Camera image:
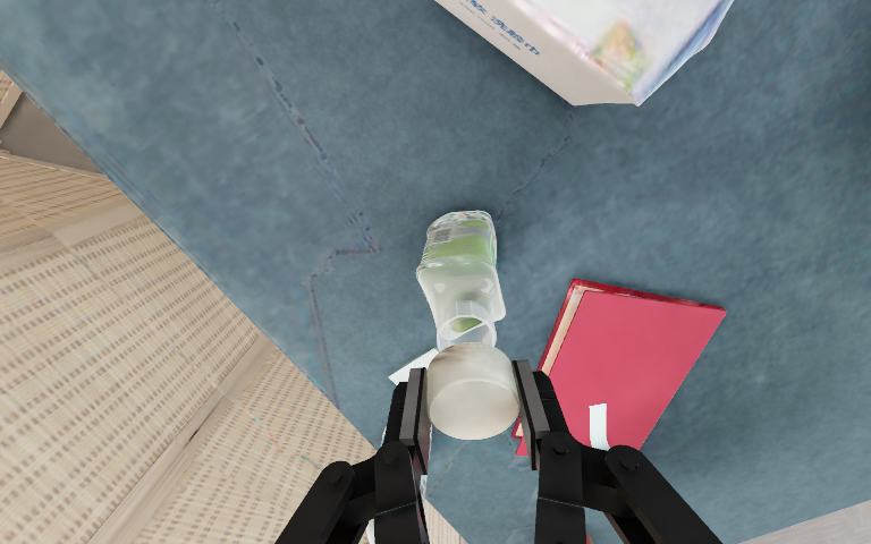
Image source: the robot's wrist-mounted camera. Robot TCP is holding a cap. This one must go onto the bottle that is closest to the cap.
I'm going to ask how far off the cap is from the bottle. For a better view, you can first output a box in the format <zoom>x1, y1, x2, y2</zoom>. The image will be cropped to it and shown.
<zoom>380, 260, 550, 430</zoom>
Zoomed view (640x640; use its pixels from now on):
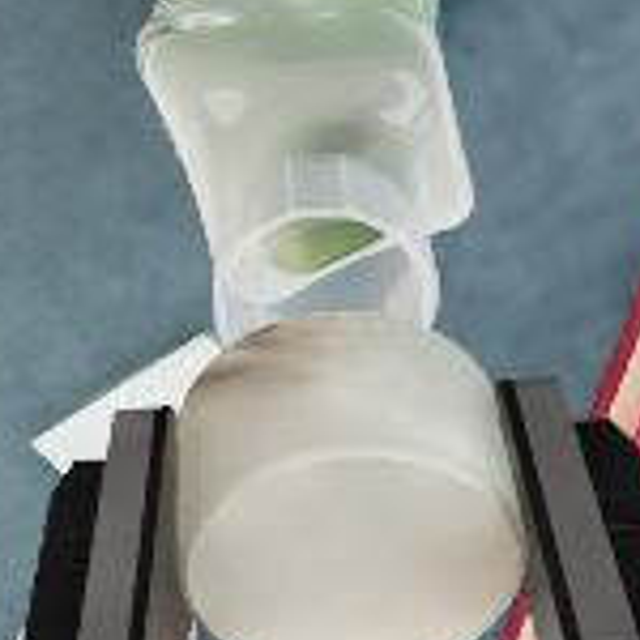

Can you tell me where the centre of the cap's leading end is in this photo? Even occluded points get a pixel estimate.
(337, 434)

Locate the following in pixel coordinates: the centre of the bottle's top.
(323, 302)

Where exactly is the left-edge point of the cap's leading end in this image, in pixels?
(178, 448)

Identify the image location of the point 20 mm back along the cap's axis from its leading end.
(352, 574)

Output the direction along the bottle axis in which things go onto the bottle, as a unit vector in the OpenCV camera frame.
[0.02, -0.40, 0.92]

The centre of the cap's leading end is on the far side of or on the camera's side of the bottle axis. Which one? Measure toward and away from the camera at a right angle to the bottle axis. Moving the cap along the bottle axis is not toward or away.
Camera's side

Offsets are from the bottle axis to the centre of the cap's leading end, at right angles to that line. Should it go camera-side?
No.

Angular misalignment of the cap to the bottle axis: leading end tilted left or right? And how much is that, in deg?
0°

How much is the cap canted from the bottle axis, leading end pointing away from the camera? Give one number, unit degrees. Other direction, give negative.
-7
